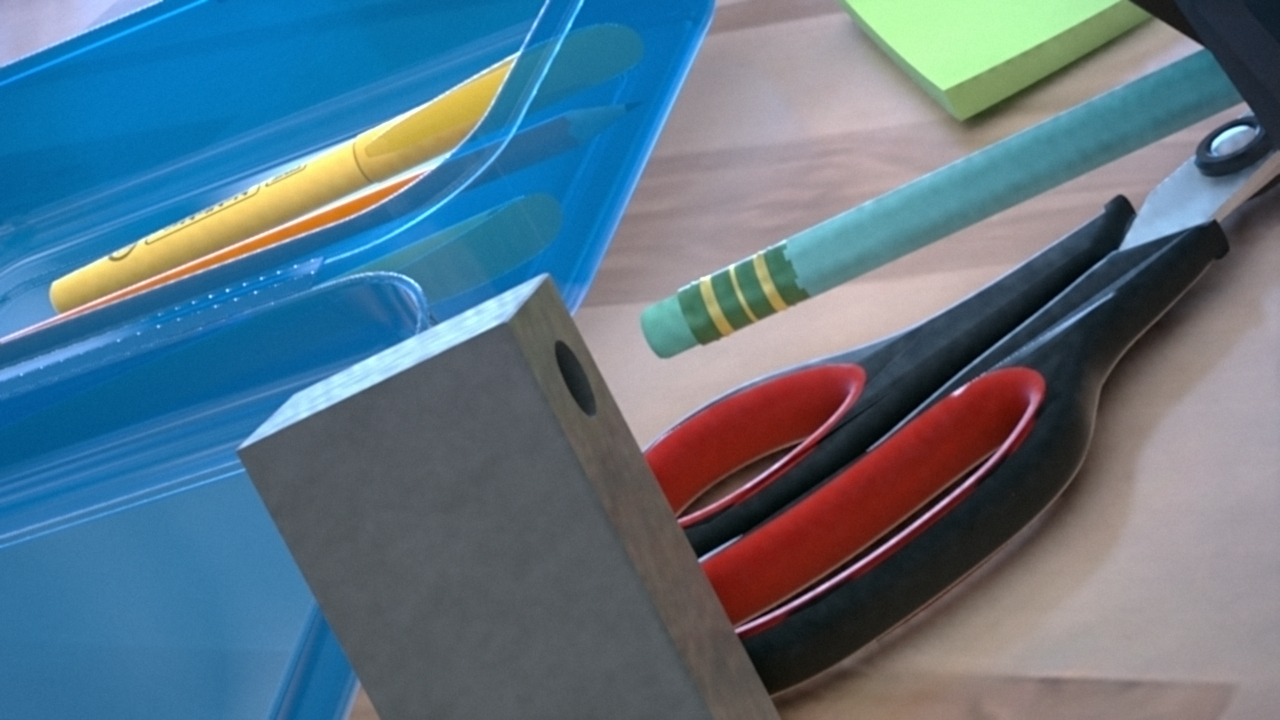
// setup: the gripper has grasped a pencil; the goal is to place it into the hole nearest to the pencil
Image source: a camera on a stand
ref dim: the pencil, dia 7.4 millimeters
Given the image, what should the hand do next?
Shift the pencil 2.4 mm closer to the camera. Then push it straight in.

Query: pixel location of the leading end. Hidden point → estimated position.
(649, 337)

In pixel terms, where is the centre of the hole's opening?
(575, 378)

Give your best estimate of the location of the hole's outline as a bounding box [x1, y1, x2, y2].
[554, 340, 596, 417]

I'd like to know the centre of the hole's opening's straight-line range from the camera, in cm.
37.4 cm

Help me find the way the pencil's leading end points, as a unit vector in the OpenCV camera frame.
[-0.89, 0.40, 0.23]

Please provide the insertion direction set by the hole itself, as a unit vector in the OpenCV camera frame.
[-0.88, 0.41, 0.25]

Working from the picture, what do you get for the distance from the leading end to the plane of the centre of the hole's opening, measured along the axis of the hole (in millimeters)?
9.5 mm

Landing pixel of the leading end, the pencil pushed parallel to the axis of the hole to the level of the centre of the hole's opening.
(578, 371)
